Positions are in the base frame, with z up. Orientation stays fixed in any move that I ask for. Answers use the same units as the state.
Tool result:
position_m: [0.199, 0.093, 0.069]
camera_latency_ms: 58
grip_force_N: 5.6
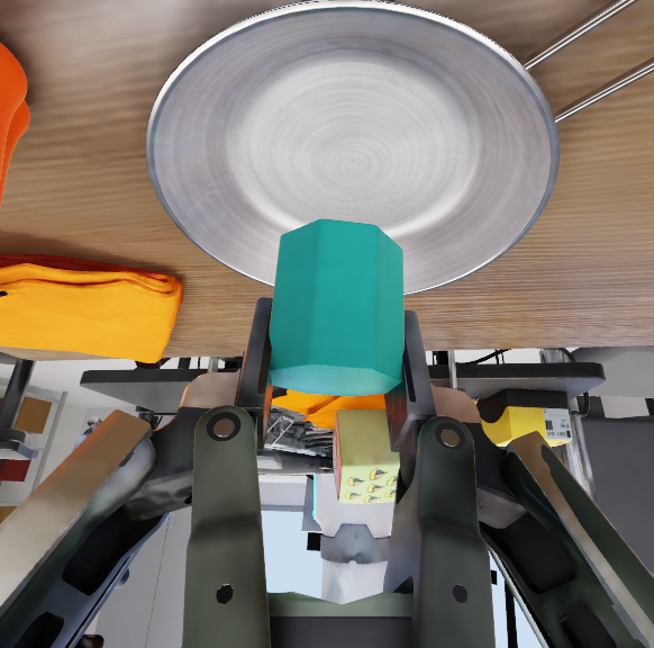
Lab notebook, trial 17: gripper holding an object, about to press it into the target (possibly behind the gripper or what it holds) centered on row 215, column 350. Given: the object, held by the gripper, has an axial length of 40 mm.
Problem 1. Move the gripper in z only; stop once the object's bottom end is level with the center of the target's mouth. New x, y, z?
[0.199, 0.093, 0.043]

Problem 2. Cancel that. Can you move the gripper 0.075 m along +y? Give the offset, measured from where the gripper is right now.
[0.000, 0.075, 0.000]
